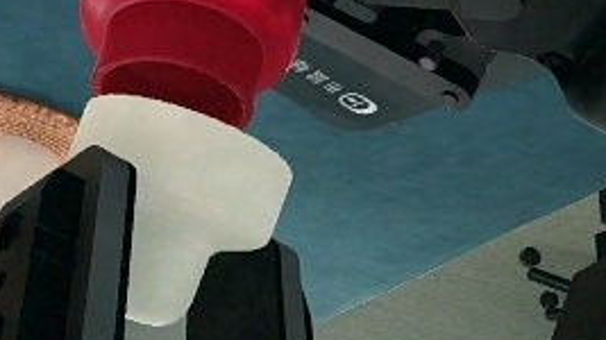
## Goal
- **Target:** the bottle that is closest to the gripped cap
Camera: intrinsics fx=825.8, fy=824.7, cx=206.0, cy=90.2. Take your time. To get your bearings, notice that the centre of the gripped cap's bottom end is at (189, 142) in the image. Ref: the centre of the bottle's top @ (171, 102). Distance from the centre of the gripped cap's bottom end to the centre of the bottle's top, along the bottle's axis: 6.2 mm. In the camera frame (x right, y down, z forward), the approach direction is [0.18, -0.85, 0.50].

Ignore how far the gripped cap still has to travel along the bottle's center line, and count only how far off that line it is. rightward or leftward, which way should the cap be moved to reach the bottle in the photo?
leftward
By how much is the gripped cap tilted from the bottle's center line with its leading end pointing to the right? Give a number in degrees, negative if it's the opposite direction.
8
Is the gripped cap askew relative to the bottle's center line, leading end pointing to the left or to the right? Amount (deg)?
8° right
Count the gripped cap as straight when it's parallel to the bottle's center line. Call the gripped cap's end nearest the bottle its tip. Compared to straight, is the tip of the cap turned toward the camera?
Yes
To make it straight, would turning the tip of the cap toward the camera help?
No
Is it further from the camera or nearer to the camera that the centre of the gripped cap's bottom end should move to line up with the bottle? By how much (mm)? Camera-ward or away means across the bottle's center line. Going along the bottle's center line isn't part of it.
1.8 mm nearer
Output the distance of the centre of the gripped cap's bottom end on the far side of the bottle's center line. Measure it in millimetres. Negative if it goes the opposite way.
1.8
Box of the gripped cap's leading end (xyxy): [88, 93, 293, 185]
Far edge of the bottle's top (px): (164, 139)
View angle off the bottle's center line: 61°
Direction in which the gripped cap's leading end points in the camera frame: [0.33, -0.89, 0.32]
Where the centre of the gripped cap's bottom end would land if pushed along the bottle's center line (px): (195, 112)
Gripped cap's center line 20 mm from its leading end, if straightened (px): (167, 247)
